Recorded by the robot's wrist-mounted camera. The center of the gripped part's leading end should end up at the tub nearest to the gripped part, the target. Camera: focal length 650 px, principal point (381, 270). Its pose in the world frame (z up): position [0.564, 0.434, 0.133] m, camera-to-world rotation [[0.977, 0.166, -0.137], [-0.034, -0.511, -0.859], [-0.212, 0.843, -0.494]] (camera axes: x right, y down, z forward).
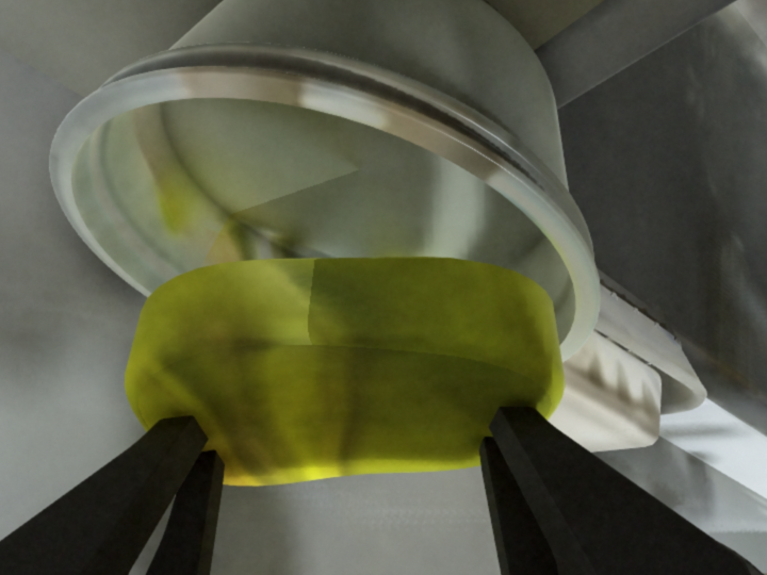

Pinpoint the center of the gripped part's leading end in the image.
(348, 351)

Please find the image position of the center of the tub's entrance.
(321, 280)

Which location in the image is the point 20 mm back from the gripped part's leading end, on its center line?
(350, 437)

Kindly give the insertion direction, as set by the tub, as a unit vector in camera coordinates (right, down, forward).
[0.21, -0.84, 0.49]

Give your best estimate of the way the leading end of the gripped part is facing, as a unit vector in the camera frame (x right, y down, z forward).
[-0.05, -0.83, 0.55]

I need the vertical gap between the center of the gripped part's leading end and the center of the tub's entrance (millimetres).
17.4 mm

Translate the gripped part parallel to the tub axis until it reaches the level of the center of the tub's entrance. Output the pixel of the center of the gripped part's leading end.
(365, 286)

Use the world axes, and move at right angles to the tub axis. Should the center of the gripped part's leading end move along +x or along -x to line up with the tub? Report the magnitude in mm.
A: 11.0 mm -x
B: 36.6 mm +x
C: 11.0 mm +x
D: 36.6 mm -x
A

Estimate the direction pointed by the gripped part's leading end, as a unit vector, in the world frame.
[-0.26, -0.04, -0.96]

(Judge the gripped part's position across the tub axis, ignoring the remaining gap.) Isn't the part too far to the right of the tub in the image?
Yes

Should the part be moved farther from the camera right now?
Yes

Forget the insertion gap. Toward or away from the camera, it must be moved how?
Away from the camera

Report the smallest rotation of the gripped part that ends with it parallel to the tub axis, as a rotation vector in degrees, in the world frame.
[2, -15, 0]

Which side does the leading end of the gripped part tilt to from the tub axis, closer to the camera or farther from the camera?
Farther

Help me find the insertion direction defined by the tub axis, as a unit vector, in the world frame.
[0.00, 0.00, -1.00]

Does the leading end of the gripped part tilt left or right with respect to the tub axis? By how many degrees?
Left, 14°
